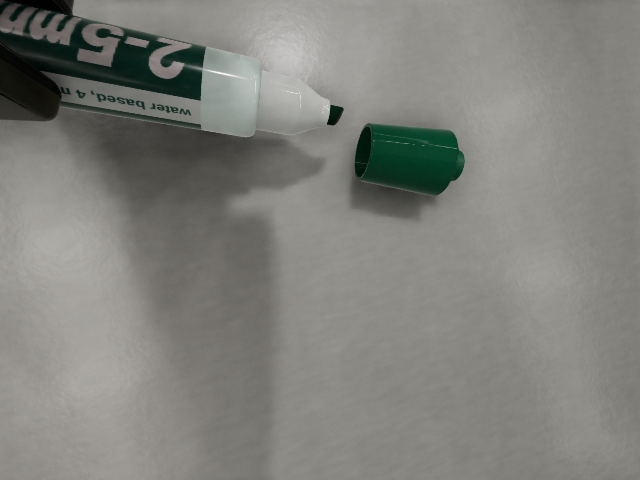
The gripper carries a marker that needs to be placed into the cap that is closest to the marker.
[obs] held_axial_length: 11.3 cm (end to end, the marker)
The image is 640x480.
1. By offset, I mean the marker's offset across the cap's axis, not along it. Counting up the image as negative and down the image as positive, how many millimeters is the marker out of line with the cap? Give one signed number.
-8.5 mm
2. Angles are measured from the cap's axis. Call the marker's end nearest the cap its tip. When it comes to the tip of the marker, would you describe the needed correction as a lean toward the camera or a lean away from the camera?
Toward
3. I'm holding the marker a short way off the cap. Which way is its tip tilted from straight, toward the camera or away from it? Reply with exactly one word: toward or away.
away
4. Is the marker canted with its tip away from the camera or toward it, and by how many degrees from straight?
Tip away from the camera, 5°
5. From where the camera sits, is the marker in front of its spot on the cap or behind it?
in front
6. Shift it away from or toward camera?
Away
